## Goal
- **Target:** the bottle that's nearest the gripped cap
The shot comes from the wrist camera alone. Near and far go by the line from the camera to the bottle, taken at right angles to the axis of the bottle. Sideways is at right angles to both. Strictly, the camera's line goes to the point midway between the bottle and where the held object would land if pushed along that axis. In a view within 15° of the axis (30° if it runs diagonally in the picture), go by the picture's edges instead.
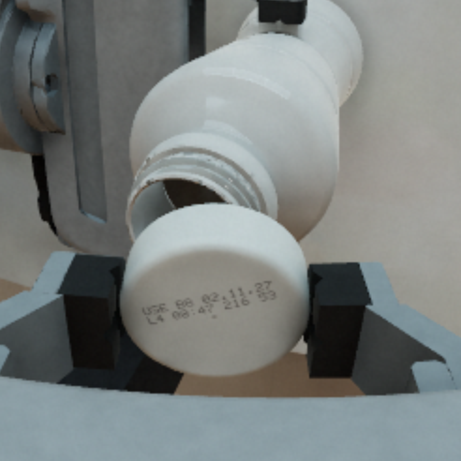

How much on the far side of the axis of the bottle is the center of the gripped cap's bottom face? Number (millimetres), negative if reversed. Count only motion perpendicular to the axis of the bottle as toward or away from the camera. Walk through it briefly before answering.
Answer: Leading end at [216, 278], bottle at [184, 233]
Gap along the axis ≈ 19.2 mm
Pushed straight on, it lands at [240, 231]
Its miss has a component of 29.1 px closer to the camera
Scale that way ≈ 3.22 px/mm
Offset = 29.1 / 3.22 = 9.0 mm
Final answer: -9.0
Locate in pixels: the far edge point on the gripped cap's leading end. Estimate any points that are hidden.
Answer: [182, 334]
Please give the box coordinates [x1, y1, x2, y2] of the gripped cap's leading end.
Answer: [127, 202, 306, 340]
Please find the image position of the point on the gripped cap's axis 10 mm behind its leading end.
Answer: [214, 309]
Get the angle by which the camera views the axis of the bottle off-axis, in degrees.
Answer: 39°
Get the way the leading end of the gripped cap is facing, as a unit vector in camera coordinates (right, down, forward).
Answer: [0.06, -0.39, 0.92]
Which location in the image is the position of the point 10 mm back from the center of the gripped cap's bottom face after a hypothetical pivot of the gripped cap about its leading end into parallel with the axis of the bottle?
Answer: [201, 307]
